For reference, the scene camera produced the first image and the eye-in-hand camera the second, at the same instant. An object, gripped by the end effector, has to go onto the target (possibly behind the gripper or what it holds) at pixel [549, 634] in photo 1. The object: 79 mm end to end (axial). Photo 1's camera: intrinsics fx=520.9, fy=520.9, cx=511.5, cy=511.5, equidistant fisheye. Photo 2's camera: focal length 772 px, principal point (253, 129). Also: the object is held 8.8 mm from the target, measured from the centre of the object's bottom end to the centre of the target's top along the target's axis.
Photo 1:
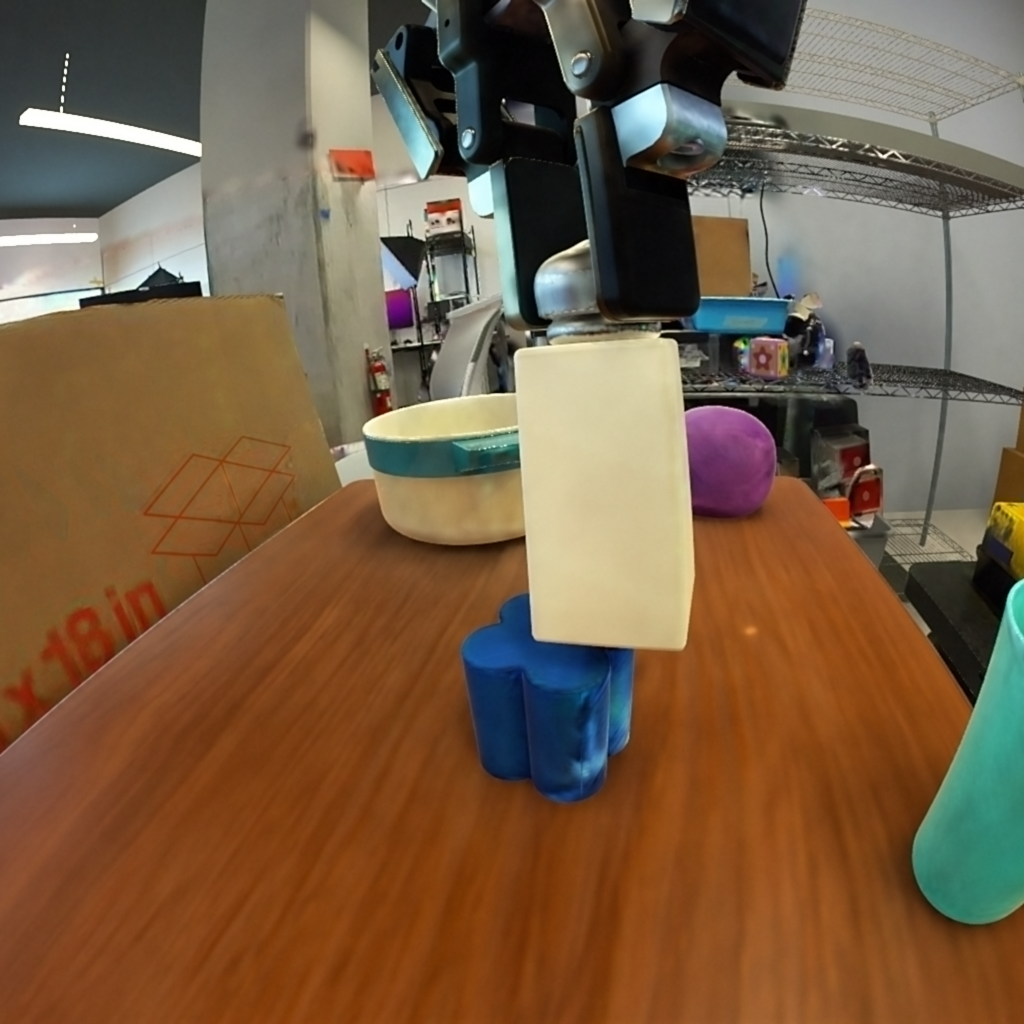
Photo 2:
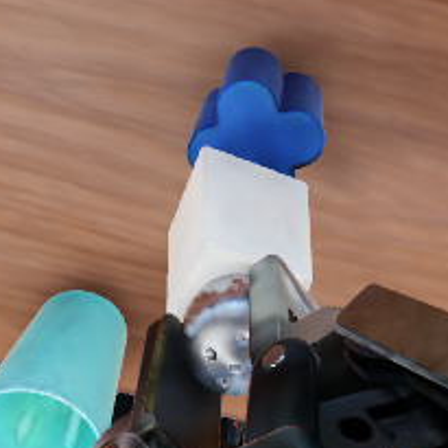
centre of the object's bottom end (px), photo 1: (621, 608)
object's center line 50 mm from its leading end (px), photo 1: (608, 383)
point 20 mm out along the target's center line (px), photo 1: (545, 561)
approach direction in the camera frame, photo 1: [0.08, 0.93, 0.36]
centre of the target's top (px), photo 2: (255, 147)
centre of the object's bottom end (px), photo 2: (237, 207)
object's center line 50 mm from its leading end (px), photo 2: (236, 293)
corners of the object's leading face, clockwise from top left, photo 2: (203, 142), (309, 181), (269, 267), (167, 232)
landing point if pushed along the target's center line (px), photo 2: (239, 194)
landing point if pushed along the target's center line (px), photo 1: (620, 639)
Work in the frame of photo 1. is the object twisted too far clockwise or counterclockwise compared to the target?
counterclockwise
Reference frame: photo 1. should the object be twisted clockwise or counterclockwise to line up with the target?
clockwise
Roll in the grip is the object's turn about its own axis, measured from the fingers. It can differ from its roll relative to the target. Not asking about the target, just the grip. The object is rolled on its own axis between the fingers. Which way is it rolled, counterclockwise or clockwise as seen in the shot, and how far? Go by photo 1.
Counterclockwise, 34°
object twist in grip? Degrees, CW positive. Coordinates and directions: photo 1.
-34°
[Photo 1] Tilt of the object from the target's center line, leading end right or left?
right
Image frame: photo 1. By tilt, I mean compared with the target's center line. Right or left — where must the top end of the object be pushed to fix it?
It must be pushed to the right.
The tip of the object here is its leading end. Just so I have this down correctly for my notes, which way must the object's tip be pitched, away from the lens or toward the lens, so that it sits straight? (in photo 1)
Away
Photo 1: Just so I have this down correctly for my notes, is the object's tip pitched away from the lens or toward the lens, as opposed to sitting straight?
Toward
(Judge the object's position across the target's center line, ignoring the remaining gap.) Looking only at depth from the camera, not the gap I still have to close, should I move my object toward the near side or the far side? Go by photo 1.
Toward the far side.
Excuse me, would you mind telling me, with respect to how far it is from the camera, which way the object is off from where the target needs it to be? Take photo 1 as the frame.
Too near the camera
